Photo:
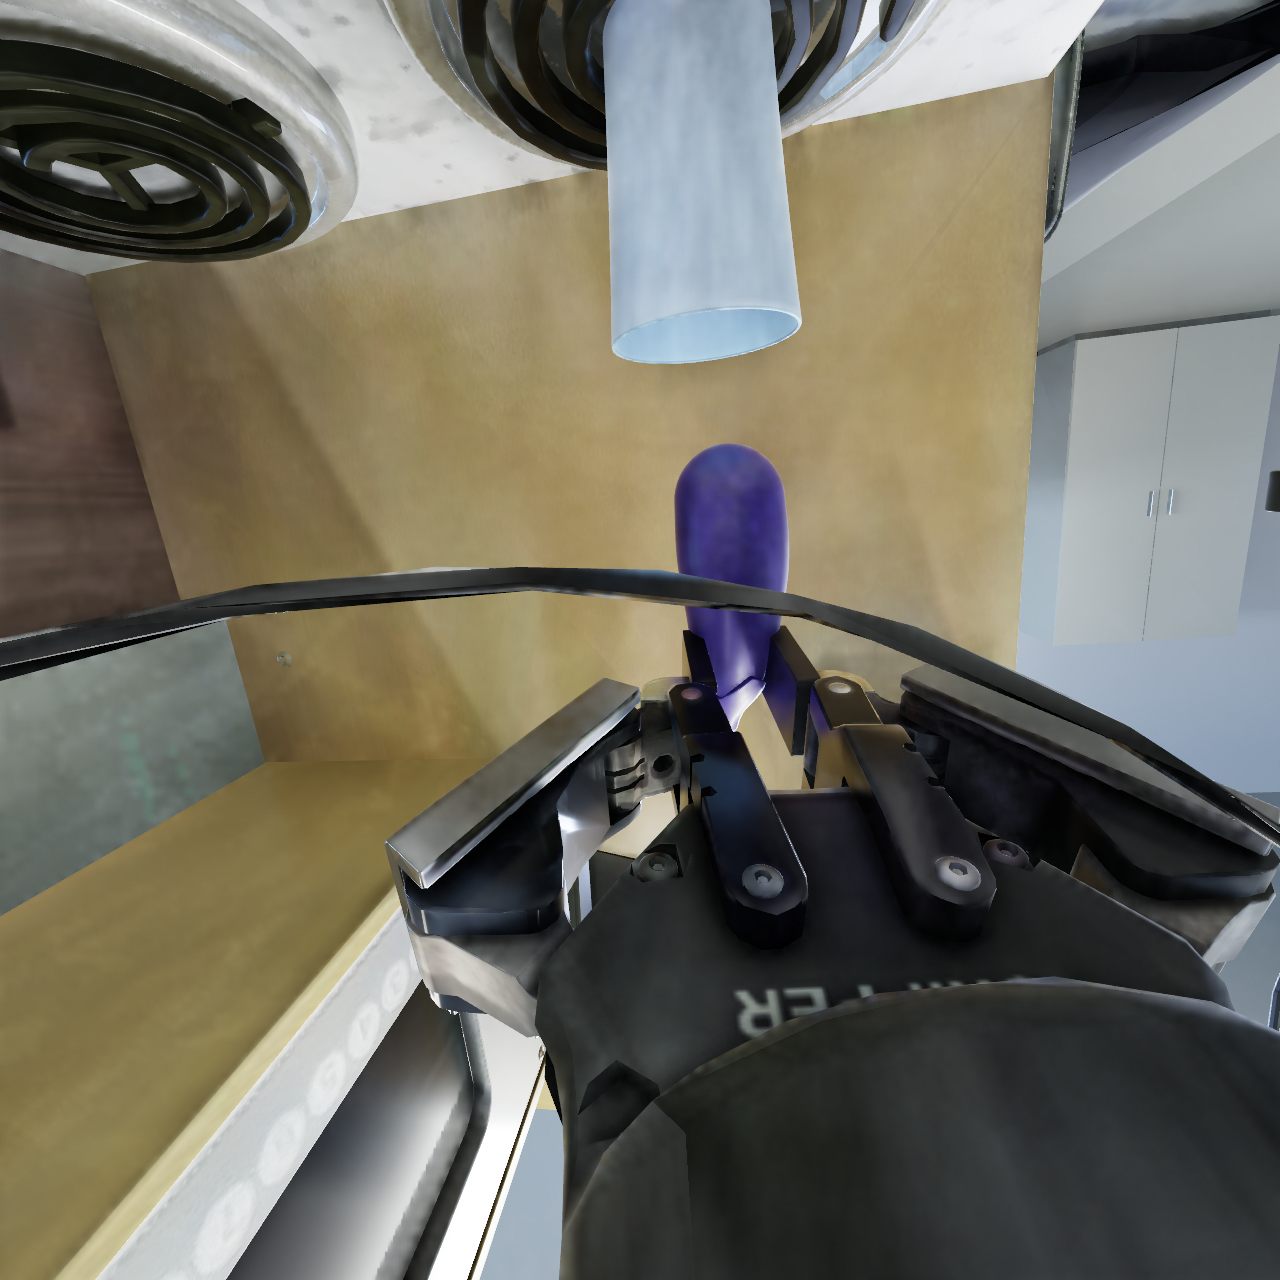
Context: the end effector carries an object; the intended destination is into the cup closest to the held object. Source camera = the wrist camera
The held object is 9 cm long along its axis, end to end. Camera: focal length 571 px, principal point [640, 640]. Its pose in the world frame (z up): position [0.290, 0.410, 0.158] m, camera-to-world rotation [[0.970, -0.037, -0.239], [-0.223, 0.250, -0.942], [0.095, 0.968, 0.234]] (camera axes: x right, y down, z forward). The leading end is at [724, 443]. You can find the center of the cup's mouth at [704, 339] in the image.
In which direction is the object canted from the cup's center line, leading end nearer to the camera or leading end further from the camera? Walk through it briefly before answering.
If it were straight, the object would be seen about 85° from end-on
It's seen about 90° from end-on
Its tail end leans 90 - 85 = 5° further from the camera, so its leading end points nearer to the camera
Answer: nearer
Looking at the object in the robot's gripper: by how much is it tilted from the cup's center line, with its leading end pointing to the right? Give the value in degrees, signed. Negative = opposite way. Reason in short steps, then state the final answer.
Leading end at [724, 443]
50 mm back along its center line: [733, 621]
If it were straight, that would be at [734, 624]
The difference has a component of 1.2 px to the left
At about 3.47 px/mm, that's 1.2 / 3.47 = 0.3 mm
Its tail end leans asin(0.3 / 50) = 0° that way
Answer: 0
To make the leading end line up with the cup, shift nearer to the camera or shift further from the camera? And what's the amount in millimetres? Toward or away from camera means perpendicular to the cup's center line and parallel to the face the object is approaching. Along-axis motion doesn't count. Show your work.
Leading end at [724, 443], cup at [704, 339]
Gap along the axis ≈ 26.0 mm
Pushed straight in, it lands at [718, 337]
Its miss has a component of 0.4 px nearer to the camera
Scale that way ≈ 1.01 px/mm
Offset = 0.4 / 1.01 = 0.4 mm
Answer: 0.4 mm further
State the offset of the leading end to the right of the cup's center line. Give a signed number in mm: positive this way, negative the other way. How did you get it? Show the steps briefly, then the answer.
Leading end at [724, 443], cup at [704, 339]
Gap along the axis ≈ 26.0 mm
Pushed straight in, it lands at [718, 337]
Its miss has a component of 13.8 px to the right
Scale that way ≈ 3.93 px/mm
Offset = 13.8 / 3.93 = 3.5 mm
Answer: 3.5
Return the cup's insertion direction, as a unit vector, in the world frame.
[0.00, 0.00, -1.00]
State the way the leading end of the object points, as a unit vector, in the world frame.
[0.01, 0.08, -1.00]
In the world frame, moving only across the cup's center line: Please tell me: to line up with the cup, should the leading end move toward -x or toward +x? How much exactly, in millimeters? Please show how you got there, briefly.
Move to the right ≈ -3.5 mm, along [1.00, -0.09, 0.00]
Move further from the camera ≈ 0.4 mm, along [-0.09, -1.00, 0.00]
x: -3.5 × 1.0 + 0.4 × -0.09 = -3.5 mm
Answer: 3.5 mm -x
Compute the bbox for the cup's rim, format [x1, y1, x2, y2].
[616, 309, 797, 362]
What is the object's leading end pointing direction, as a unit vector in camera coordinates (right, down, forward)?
[-0.10, -0.95, -0.31]
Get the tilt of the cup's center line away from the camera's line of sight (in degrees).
77
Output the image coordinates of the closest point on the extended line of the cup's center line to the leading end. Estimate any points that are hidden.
[711, 444]
